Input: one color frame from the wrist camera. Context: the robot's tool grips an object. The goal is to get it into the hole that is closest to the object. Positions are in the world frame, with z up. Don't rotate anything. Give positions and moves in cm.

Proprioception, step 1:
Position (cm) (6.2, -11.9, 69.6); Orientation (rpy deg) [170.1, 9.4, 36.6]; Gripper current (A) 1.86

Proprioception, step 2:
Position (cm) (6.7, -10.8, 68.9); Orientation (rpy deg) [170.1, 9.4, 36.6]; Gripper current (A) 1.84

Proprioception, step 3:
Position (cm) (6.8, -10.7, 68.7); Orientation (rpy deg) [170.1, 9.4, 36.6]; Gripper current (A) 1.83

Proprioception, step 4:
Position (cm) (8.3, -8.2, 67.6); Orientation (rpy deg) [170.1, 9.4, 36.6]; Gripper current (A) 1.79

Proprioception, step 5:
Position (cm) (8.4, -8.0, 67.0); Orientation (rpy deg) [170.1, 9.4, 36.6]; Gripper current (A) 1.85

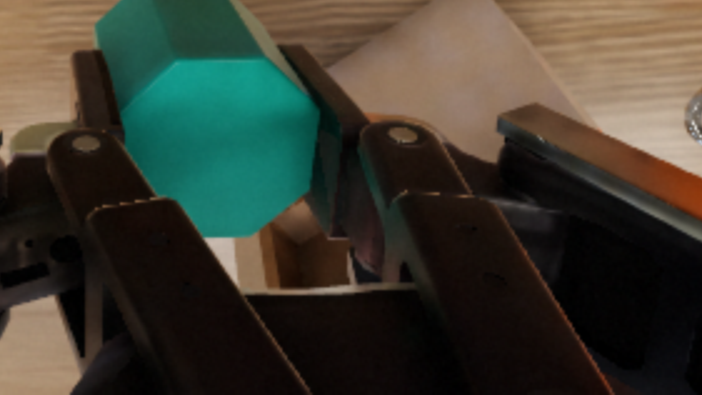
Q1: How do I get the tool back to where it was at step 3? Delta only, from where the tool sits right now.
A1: (-1.6, -2.7, 1.7)
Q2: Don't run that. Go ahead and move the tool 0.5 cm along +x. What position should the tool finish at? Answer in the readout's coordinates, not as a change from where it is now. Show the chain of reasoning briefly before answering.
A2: Now at (8.4, -8.0, 67.0)
Move by (0.5, 0.0, 0.0)
x: 8.4 + 0.5 = 8.9
y: -8.0 + 0.0 = -8.0
z: 67.0 + 0.0 = 67.0
Answer: (8.9, -8.0, 67.0)
